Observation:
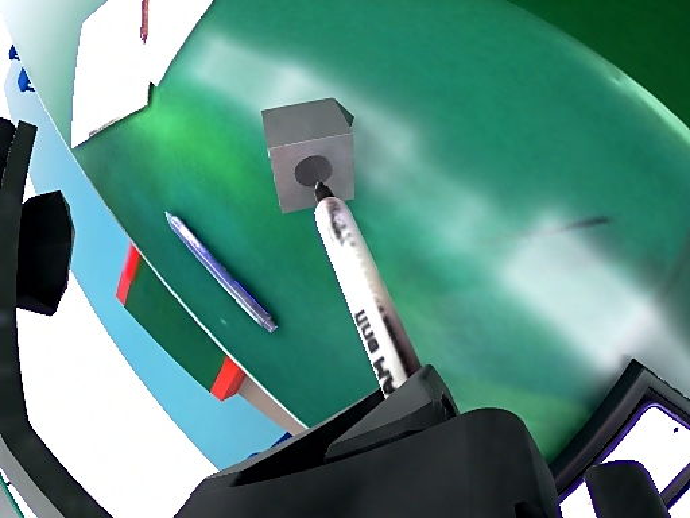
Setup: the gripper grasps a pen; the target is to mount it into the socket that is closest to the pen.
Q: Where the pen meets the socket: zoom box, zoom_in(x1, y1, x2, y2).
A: zoom_in(240, 100, 410, 270)
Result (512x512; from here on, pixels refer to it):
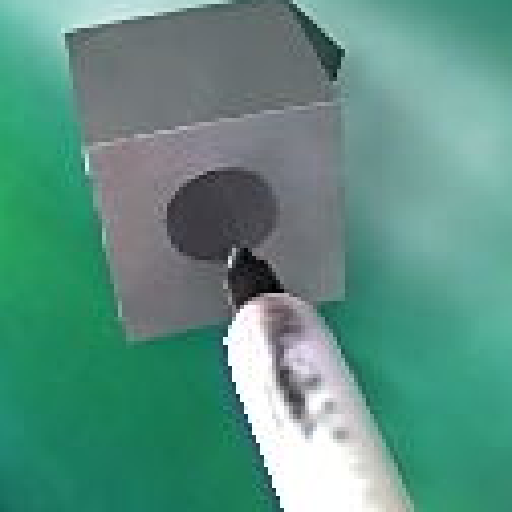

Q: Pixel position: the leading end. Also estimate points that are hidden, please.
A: x=237, y=249

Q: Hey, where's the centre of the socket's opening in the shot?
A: x=222, y=216

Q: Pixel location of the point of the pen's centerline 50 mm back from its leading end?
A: x=341, y=491

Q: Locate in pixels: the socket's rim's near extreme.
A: x=207, y=171

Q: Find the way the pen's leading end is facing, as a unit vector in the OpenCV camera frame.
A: [-0.33, -0.79, 0.51]

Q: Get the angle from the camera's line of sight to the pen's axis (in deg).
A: 46 degrees

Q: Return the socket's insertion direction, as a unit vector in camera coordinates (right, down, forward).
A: [-0.26, -0.76, 0.60]

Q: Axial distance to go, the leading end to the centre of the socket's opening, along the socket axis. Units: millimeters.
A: 6.6 mm

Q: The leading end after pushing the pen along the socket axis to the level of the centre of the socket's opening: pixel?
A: x=229, y=226

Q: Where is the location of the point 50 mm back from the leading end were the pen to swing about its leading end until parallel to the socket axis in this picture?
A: x=314, y=479

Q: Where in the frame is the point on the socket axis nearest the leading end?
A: x=230, y=239

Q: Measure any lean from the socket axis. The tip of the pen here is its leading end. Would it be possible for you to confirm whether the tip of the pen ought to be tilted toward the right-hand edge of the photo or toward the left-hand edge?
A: It ought to be tilted toward the right-hand edge.

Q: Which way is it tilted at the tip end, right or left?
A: left

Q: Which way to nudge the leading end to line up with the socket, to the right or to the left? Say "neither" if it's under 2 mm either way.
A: neither

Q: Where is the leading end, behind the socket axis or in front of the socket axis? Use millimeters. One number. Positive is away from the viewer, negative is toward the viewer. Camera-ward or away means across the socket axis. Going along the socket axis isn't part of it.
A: 2.5

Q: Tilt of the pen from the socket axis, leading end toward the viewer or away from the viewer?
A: Toward

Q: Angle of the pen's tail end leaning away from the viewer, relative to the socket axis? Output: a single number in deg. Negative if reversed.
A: 6
